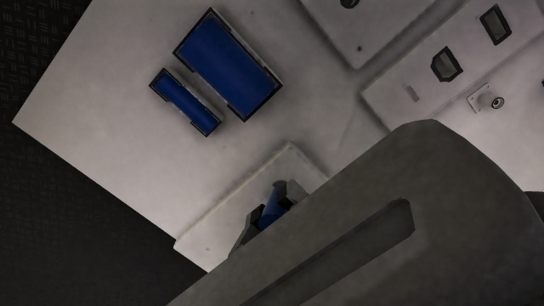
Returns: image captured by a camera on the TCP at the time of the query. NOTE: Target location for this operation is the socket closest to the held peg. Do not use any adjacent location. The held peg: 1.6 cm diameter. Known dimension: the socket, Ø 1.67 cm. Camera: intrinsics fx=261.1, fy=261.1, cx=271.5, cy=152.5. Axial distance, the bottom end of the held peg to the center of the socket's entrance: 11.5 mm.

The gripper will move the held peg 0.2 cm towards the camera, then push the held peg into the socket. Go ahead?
Not yet. That move goes the wrong way. Tilt the held peg's tail end 8.9 degrees right and 10.5 degrees away from the camera, pivoting on its leading end. Move the held peg 0.2 cm away from the camera. Then guide it straight in.
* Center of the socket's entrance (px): (280, 189)
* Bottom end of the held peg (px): (281, 194)
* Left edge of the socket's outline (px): (270, 189)
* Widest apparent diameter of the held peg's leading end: 20 px
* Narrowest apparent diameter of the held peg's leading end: 18 px
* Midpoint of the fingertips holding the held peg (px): (276, 201)
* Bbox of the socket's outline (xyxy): [270, 180, 290, 197]
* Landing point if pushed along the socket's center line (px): (281, 187)
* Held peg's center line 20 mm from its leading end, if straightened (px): (282, 209)
